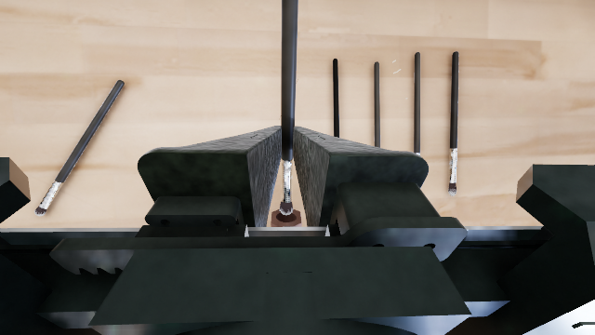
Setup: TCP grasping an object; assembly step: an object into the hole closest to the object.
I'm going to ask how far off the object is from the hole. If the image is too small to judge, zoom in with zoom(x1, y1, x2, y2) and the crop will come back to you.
zoom(230, 160, 330, 260)
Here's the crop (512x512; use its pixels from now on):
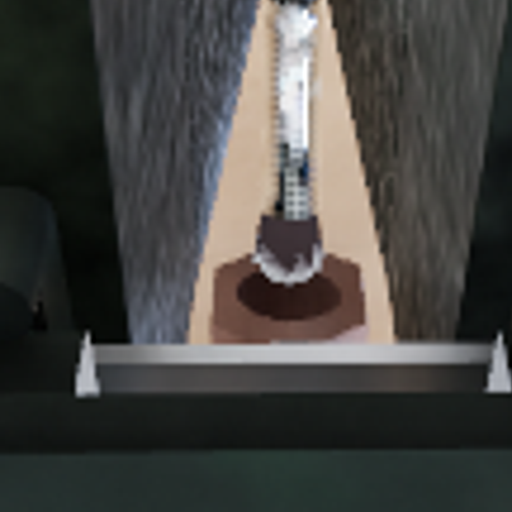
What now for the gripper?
Swing the object's rear end 9° away from the viewer, pivoting on its leading end. Then slide it straight in.
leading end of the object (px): (289, 280)
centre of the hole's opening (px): (289, 293)
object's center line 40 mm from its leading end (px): (292, 72)
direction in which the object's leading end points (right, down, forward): [-0.04, 0.81, 0.59]
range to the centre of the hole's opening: 16.9 cm
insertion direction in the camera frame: [-0.03, 0.89, 0.46]
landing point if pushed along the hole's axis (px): (289, 291)
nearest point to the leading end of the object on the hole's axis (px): (289, 283)
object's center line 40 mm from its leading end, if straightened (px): (292, 47)
